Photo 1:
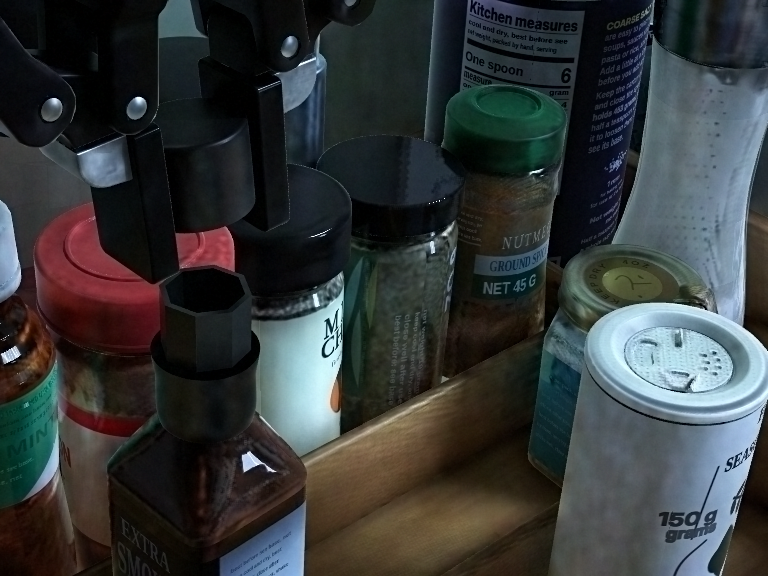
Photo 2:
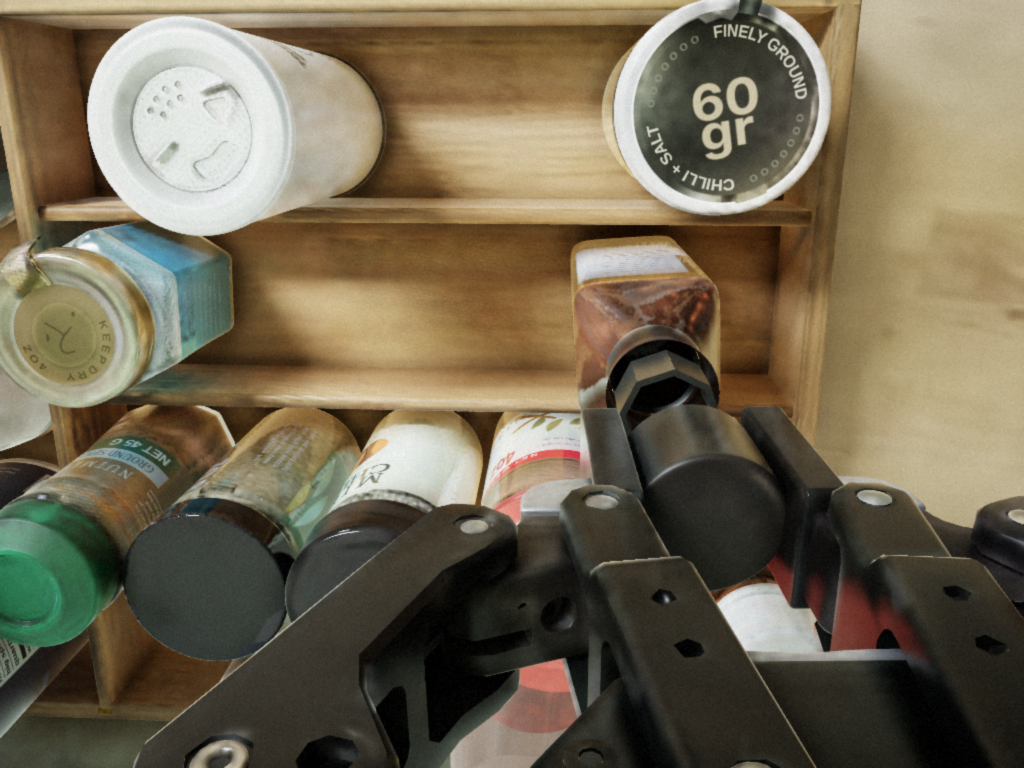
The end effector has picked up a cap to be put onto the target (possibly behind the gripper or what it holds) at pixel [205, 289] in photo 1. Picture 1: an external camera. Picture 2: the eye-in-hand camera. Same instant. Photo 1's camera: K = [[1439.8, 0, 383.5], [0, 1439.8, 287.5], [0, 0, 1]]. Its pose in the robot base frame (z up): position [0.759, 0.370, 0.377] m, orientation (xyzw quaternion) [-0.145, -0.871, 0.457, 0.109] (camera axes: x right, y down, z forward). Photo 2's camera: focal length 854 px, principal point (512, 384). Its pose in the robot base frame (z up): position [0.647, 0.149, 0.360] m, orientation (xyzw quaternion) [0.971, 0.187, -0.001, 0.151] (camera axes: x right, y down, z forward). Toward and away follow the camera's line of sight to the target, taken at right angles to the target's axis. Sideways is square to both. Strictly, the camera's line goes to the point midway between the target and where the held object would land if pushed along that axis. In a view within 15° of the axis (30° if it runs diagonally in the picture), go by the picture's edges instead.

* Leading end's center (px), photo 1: (197, 204)
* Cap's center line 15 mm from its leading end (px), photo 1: (188, 144)
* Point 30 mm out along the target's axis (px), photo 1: (203, 176)
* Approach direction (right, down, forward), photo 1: [-0.06, 0.83, 0.56]
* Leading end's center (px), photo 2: (685, 467)
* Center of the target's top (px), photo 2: (669, 418)
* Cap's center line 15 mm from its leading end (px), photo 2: (702, 510)
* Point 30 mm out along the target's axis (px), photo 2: (689, 475)
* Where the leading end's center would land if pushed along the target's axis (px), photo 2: (671, 426)
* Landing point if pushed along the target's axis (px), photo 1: (199, 286)

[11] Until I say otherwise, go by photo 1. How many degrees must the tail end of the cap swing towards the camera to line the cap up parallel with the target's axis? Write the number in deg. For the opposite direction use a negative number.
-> 3

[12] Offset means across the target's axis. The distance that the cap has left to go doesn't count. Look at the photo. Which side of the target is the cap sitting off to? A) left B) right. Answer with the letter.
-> A

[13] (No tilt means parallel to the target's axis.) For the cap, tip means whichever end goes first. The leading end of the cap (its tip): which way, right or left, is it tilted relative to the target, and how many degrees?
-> Right, 7°

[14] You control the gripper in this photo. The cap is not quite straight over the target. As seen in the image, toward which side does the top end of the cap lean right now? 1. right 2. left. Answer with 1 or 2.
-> 2

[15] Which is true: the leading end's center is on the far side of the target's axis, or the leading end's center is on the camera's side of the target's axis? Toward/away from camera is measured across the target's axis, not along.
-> Far side

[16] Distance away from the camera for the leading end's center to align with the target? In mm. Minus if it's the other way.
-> -1.2
